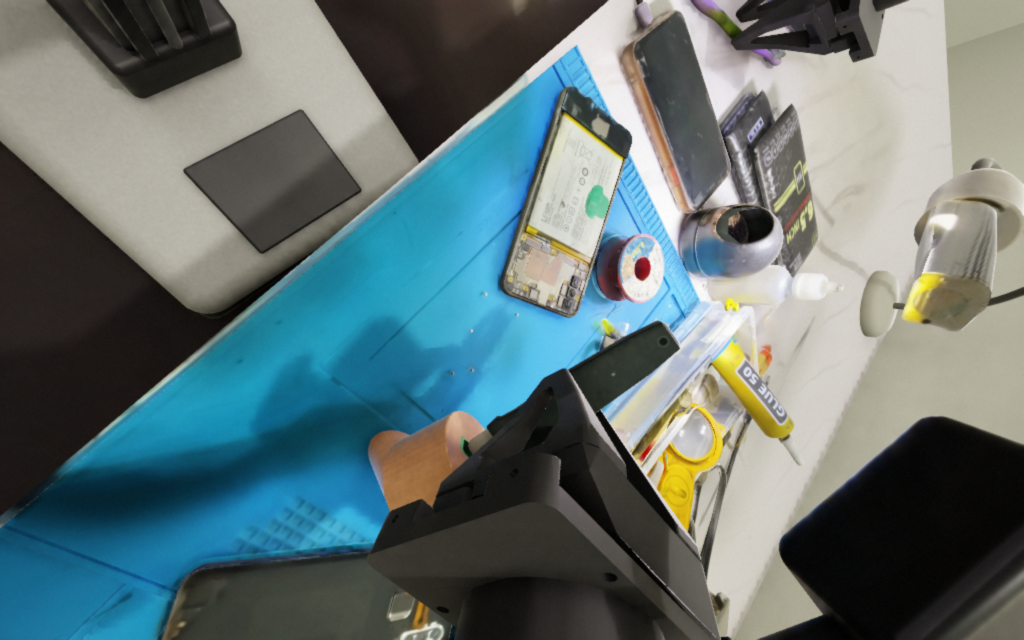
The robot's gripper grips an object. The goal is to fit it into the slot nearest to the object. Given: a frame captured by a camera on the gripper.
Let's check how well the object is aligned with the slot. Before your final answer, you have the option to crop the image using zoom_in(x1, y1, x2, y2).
zoom_in(410, 340, 640, 570)
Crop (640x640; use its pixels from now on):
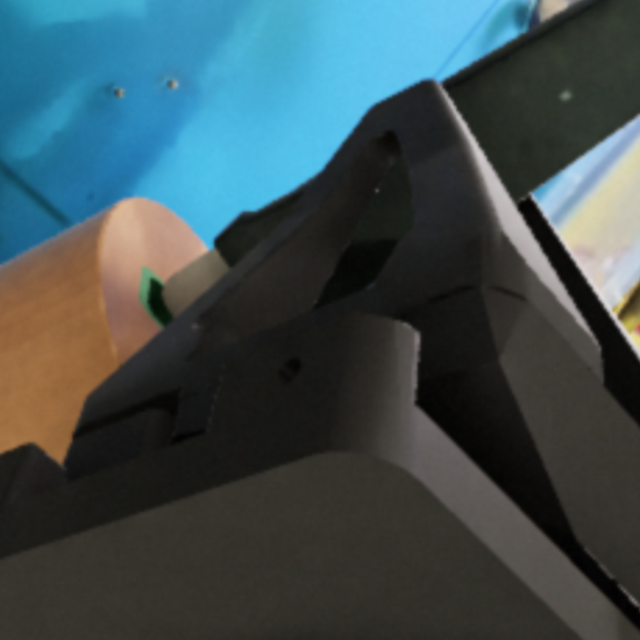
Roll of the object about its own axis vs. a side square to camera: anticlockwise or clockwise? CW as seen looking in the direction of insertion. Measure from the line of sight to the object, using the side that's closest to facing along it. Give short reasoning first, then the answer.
Across its leading end, its midline runs from (156, 294) to (213, 370)
Square to the camera, that would run from (161, 289) to (209, 376)
So it's rolled about 17° anticlockwise
Answer: Anticlockwise
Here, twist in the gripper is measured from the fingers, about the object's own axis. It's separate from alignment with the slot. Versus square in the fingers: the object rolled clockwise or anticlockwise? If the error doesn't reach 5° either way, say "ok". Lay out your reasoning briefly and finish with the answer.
Across its leading end, its midline runs from (156, 294) to (213, 370)
Square in the fingers, that would run from (154, 302) to (214, 361)
So it's rolled about 16° clockwise
Answer: Clockwise
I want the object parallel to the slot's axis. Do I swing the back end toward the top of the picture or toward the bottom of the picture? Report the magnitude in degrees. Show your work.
Leading end at (185, 332)
50 mm back along its center line: (395, 196)
If it were straight, that would be at (409, 221)
The difference has a component of 29.3 px toward the top of the picture
At about 5.63 px/mm, that's 29.3 / 5.63 = 5.2 mm
Its back end leans asin(5.2 / 50) = 6° that way, so its leading end points toward the bottom of the picture
Answer: Down, 6°
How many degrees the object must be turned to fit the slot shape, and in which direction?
22° counterclockwise
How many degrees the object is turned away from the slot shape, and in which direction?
22° clockwise
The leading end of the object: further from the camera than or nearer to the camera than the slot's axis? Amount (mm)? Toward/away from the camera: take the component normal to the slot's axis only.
Nearer, 7.7 mm
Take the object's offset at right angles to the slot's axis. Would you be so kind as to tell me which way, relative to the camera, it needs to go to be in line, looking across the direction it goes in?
Away from the camera
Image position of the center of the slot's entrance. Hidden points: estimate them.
(187, 330)
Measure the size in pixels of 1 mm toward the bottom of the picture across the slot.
5.2
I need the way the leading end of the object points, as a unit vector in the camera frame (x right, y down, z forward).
[-0.80, 0.57, 0.19]
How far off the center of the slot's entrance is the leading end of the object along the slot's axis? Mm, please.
3.1 mm
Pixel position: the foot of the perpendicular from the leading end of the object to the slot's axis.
(200, 323)
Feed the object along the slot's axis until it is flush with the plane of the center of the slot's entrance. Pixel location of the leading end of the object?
(171, 338)
